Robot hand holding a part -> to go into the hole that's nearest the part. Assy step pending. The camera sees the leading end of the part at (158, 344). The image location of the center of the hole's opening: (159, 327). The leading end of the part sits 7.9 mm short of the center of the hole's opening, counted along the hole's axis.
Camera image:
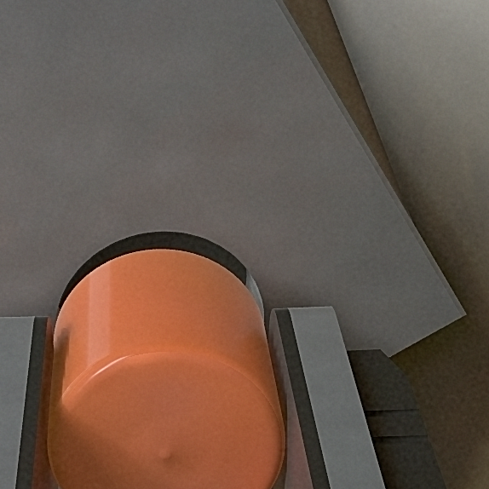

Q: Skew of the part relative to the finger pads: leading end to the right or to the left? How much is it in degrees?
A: 0°

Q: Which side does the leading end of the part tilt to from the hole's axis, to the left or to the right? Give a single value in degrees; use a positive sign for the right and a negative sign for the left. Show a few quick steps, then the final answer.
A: Leading end at (158, 344)
20 mm back along its center line: (164, 429)
If it were straight, that would be at (174, 428)
The difference has a component of 10.2 px to the left
At about 8.85 px/mm, that's 10.2 / 8.85 = 1.2 mm
Its back end leans asin(1.2 / 20) = 3° that way, so its leading end points to the right
Answer: 3

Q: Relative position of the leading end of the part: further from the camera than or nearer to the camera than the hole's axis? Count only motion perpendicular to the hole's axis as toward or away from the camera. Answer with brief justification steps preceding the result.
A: Leading end at (158, 344), hole at (159, 327)
Gap along the axis ≈ 7.9 mm
Pushed straight in, it lands at (153, 316)
Its miss has a component of 11.9 px nearer to the camera
Scale that way ≈ 6.51 px/mm
Offset = 11.9 / 6.51 = 1.8 mm
Answer: nearer
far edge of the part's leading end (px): (175, 431)
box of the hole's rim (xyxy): [56, 232, 264, 415]
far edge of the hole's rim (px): (175, 414)
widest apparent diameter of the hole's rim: 209 px
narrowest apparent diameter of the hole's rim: 183 px
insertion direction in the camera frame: [0.01, -0.47, 0.88]
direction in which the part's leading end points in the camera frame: [0.07, -0.48, 0.88]
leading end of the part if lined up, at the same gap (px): (164, 356)
